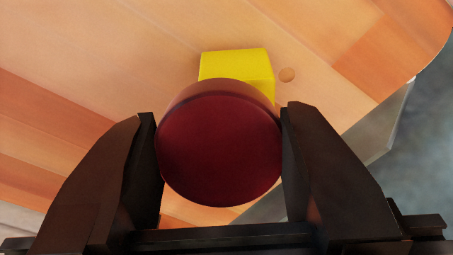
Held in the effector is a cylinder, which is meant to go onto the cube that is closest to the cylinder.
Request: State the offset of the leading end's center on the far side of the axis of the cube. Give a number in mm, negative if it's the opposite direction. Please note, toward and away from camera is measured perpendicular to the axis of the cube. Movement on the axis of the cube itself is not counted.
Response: -2.1

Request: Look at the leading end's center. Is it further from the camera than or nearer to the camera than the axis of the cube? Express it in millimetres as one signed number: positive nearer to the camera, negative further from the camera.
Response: +2.1

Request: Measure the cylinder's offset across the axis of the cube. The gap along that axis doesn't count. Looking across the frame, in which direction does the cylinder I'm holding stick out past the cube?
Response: To the left.

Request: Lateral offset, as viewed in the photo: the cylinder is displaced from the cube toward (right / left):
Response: Left

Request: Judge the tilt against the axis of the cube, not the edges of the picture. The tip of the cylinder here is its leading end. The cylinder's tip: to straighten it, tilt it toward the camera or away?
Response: Toward, by 13°.

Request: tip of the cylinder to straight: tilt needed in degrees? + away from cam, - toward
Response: -13°

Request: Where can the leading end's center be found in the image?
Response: [221, 133]

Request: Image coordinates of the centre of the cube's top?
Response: [238, 112]

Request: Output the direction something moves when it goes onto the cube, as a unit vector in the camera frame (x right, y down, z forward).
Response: [-0.02, -0.63, 0.78]

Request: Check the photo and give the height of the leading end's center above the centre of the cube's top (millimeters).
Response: 14.9

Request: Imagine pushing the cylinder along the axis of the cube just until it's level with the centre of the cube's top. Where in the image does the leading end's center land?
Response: [221, 109]

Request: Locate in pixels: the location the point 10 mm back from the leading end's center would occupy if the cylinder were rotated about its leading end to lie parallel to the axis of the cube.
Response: [221, 152]

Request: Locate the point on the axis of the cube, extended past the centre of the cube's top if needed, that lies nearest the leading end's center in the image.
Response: [240, 136]
